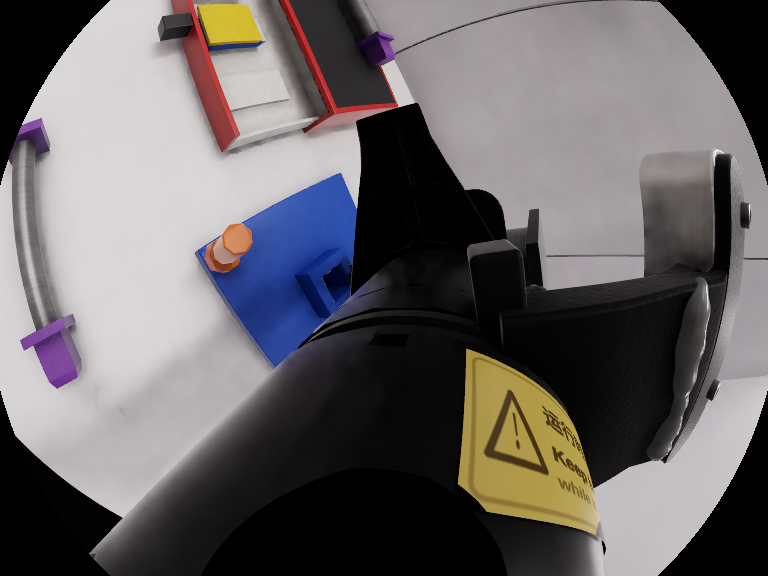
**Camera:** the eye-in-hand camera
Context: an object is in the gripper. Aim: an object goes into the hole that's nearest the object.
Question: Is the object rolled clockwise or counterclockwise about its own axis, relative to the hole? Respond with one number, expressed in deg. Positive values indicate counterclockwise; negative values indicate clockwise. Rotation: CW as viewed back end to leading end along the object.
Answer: -1
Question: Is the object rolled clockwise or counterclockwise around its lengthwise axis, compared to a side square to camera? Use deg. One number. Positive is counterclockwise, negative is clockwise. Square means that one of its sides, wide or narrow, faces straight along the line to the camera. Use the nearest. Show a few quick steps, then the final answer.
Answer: Across its leading end, its midline runs from [350, 269] to [359, 287]
Square to the camera, that would run from [354, 267] to [356, 289]
So it's rolled about 29° counterclockwise
So: 29
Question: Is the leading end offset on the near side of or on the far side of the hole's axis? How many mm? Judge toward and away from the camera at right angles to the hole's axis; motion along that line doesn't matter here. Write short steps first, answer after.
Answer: Leading end at [355, 278], hole at [338, 282]
Gap along the axis ≈ 7.6 mm
Pushed straight in, it lands at [348, 279]
Its miss has a component of 10.2 px to the far side
Scale that way ≈ 0.94 px/mm
Offset = 10.2 / 0.94 = 10.9 mm
So: far side, 10.9 mm
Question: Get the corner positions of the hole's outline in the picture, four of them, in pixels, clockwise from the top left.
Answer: [321, 278], [340, 261], [352, 285], [335, 303]
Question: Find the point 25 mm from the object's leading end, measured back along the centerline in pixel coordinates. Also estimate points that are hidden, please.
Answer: [380, 276]
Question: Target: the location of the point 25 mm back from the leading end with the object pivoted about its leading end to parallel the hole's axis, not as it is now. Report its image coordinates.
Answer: [380, 277]
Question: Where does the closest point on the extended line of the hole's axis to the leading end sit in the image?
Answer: [344, 281]
